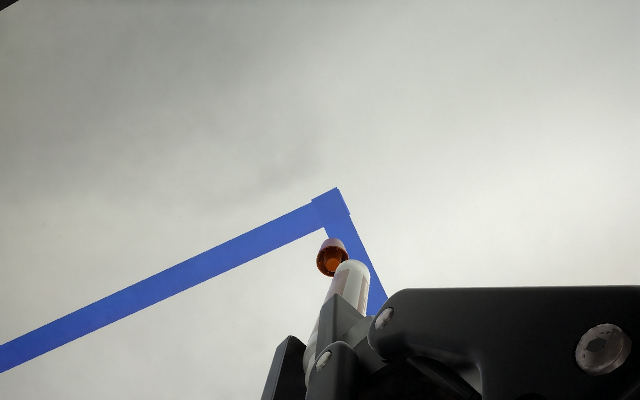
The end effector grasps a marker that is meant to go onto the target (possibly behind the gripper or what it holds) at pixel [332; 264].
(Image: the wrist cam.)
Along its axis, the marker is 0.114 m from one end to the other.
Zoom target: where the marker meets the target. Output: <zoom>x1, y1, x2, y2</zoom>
<zoom>300, 220, 400, 320</zoom>
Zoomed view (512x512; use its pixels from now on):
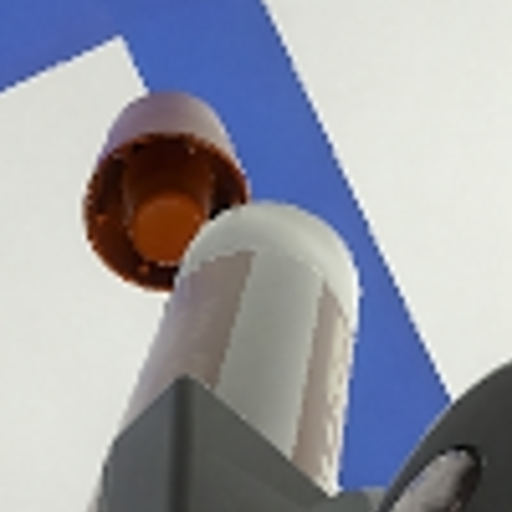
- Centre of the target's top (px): [168, 229]
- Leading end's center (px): [269, 288]
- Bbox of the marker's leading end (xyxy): [179, 200, 359, 375]
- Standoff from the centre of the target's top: 25 mm
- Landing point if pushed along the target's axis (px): [258, 201]
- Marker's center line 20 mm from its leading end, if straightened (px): [279, 373]
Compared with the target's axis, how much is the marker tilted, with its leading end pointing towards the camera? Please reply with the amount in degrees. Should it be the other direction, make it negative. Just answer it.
-6
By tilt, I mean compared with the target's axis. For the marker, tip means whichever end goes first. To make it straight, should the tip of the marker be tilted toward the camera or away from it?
The tip should be tilted 6° toward the camera.
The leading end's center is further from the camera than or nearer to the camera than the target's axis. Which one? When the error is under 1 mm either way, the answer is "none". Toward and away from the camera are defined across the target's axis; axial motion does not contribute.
Nearer
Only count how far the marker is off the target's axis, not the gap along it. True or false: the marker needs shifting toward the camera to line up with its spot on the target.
False
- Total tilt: 9 deg
